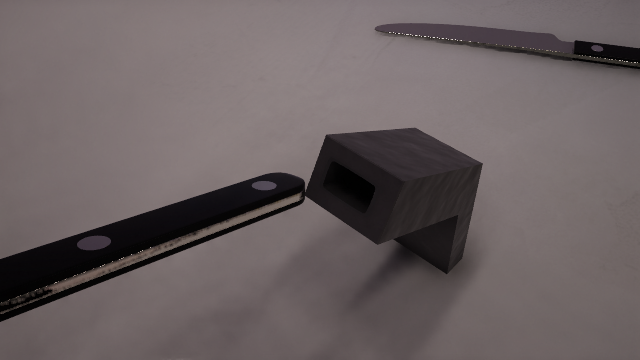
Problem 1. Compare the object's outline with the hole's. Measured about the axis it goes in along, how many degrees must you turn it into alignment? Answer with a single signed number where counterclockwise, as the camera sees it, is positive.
-13 degrees

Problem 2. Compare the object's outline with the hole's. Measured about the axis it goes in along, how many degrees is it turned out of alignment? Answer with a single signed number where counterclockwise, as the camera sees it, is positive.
+13 degrees

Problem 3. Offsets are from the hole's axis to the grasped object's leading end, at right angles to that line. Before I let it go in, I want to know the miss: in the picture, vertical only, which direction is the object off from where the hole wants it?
Up

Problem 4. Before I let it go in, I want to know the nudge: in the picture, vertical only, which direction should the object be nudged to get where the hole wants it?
Down

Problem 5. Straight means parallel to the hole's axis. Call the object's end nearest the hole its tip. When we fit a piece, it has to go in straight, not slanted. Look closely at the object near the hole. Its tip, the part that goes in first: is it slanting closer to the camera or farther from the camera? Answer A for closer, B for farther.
A

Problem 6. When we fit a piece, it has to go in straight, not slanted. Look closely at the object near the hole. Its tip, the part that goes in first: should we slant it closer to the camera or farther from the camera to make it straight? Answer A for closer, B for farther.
B

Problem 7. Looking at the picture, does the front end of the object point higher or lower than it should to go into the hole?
higher

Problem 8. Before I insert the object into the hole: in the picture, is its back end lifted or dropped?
Dropped

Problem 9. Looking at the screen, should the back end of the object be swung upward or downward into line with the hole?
upward

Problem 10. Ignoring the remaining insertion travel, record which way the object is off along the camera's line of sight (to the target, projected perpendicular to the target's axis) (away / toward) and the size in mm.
Away, 5.0 mm

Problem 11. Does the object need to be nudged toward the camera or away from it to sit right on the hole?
Toward it
